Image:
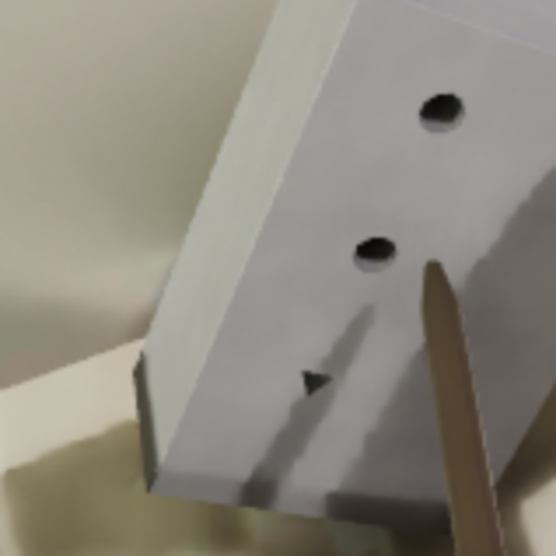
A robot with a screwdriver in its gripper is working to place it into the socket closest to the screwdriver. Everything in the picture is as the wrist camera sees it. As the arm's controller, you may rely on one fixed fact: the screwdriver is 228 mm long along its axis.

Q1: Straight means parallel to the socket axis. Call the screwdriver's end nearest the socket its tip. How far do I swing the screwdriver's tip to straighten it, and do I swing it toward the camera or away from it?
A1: 4°, away from the camera

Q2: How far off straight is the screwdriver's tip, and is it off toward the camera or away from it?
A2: 4°, toward the camera

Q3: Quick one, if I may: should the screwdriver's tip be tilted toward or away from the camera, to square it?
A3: Away

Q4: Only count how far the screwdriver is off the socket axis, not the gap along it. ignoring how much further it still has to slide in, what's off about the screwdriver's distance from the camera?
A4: it's too close

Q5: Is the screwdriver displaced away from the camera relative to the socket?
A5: No

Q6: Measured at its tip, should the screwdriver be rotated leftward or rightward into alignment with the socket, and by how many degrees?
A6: Leftward, 8°

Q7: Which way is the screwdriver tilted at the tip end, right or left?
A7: Right

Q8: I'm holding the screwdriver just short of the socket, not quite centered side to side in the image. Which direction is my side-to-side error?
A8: Rightward.

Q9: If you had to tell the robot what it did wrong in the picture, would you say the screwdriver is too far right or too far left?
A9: I'd say it's too far right.

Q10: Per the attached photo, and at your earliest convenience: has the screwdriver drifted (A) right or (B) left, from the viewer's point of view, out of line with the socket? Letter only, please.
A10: A
